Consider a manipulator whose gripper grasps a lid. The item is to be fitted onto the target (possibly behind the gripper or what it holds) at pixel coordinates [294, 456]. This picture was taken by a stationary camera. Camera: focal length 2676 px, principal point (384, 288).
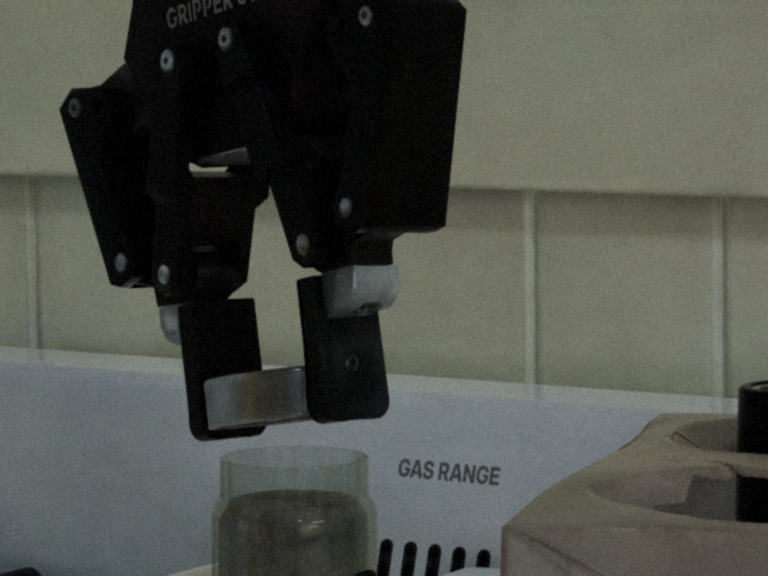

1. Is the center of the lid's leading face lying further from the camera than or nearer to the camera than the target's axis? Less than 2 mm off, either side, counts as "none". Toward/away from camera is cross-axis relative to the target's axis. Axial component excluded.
none
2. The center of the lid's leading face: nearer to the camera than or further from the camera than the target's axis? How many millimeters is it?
further, 0.4 mm
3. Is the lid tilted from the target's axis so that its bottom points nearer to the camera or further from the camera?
nearer
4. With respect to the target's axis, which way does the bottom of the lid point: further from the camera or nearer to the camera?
nearer
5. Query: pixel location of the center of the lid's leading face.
(293, 420)
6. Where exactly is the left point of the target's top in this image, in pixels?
(219, 456)
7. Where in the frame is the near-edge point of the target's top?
(294, 468)
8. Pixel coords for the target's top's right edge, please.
(369, 455)
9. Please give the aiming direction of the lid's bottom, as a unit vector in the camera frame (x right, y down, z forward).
[0.12, 0.99, -0.08]
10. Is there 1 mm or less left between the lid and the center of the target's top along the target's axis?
no
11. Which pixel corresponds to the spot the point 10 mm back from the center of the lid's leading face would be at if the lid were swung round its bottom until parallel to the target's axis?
(293, 382)
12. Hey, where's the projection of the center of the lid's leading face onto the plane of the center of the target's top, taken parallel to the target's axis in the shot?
(293, 456)
